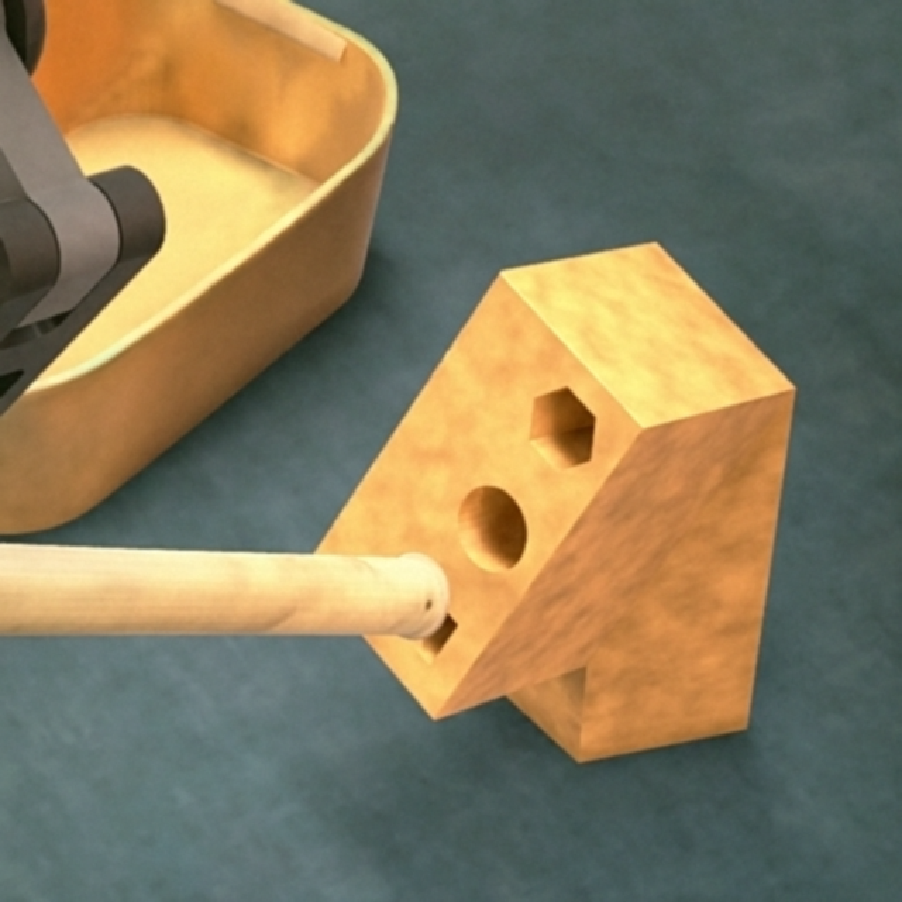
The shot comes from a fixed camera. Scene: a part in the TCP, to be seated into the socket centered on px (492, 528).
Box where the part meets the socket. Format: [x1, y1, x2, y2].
[200, 300, 650, 750]
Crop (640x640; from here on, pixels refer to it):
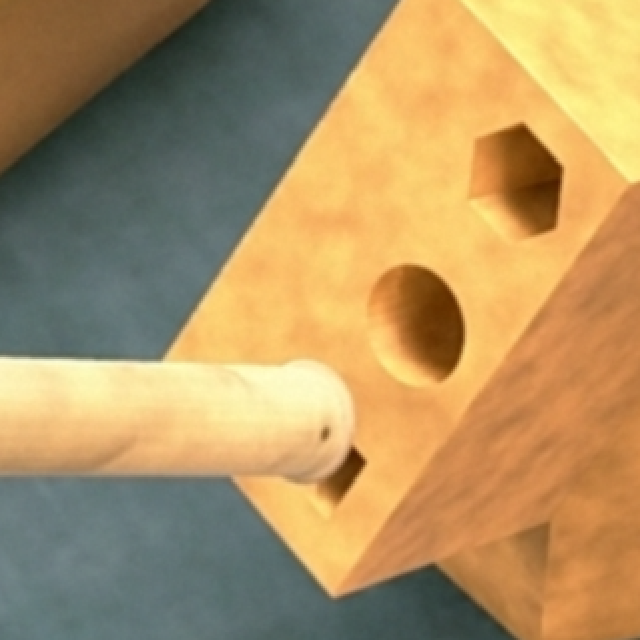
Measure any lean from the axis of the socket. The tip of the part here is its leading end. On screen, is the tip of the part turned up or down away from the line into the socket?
down
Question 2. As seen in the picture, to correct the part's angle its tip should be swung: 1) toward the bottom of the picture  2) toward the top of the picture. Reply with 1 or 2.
2
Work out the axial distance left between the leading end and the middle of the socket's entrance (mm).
21.6
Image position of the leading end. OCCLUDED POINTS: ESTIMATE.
(304, 422)
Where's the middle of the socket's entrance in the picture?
(415, 325)
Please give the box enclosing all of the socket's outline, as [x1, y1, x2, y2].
[366, 263, 465, 387]
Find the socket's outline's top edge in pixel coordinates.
(397, 265)
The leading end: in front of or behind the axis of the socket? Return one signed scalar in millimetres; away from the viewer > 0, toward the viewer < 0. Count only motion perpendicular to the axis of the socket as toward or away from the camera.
6.2
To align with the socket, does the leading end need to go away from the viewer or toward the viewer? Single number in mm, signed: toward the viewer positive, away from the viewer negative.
6.2
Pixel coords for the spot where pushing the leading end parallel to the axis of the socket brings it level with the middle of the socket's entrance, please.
(400, 392)
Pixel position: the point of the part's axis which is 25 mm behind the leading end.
(198, 420)
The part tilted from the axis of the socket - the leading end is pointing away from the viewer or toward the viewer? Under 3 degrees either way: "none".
Away
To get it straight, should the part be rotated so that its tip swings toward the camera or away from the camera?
Toward the camera
